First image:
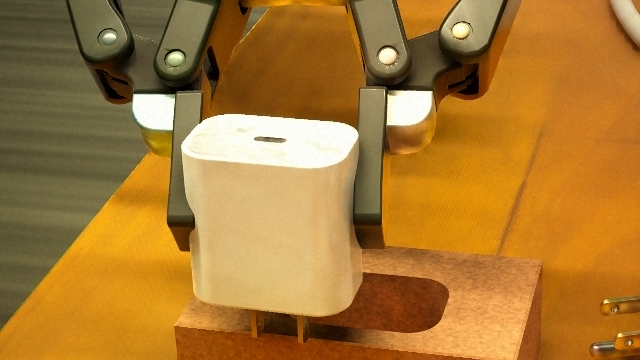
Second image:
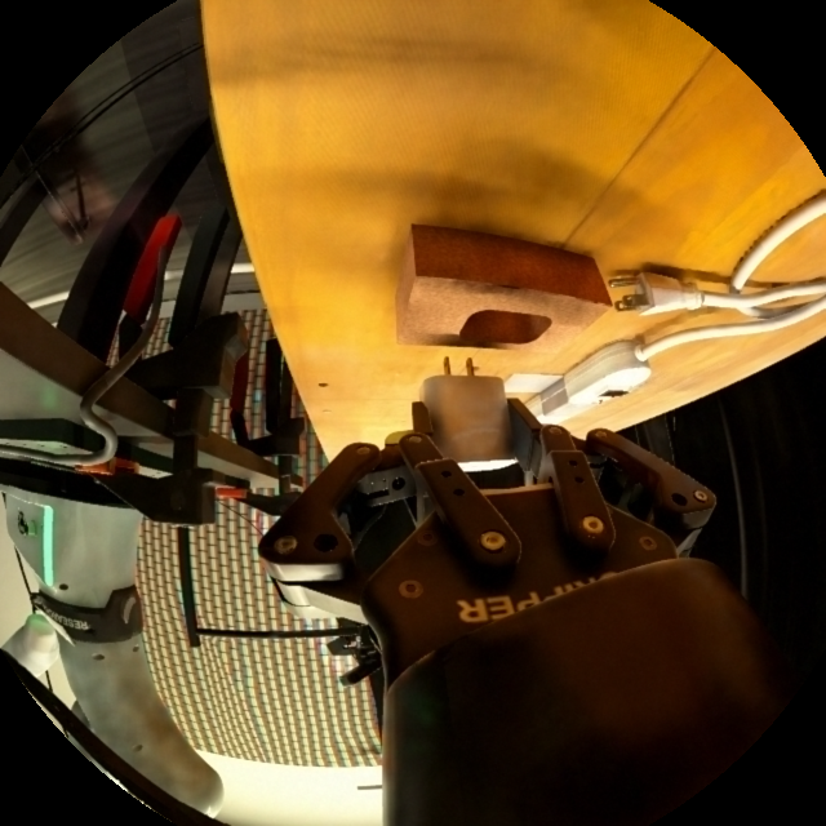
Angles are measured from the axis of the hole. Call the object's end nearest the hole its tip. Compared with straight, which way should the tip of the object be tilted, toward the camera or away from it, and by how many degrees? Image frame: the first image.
Away from the camera, 2°
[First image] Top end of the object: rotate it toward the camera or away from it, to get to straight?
Toward
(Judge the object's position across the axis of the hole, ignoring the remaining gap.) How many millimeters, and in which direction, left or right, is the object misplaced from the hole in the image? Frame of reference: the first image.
24.0 mm, left
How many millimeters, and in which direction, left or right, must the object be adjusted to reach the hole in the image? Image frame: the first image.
24.0 mm, right
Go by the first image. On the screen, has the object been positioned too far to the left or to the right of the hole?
It has been positioned too far to the left.
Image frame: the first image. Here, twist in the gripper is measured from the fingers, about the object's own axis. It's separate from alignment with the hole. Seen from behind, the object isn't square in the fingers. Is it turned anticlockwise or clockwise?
clockwise
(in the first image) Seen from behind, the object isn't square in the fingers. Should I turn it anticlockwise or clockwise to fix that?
anticlockwise
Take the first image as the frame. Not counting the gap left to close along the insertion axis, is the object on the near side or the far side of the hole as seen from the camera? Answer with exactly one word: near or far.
near
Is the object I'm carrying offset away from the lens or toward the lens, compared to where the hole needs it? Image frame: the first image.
It's offset toward the lens.
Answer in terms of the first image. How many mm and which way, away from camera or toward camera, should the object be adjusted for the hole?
21.7 mm away from the camera.
